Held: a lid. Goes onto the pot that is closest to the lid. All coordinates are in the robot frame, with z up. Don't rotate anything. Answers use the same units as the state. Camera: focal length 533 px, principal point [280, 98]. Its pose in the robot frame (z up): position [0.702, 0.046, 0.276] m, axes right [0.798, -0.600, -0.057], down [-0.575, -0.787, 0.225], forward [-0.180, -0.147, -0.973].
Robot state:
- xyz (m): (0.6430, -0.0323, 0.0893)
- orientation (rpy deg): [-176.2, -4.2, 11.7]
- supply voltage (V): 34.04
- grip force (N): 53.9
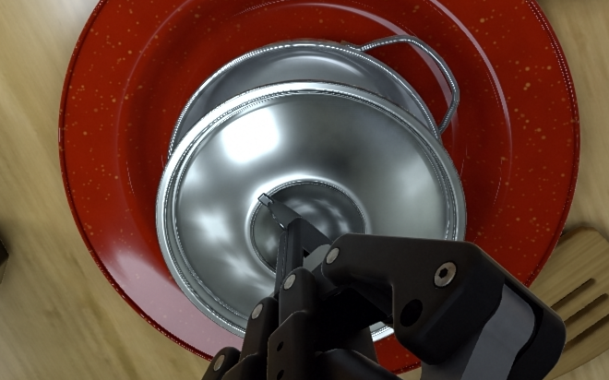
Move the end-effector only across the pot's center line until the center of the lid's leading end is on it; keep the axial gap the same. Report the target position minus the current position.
(0.0047, 0.0096, 0.0000)
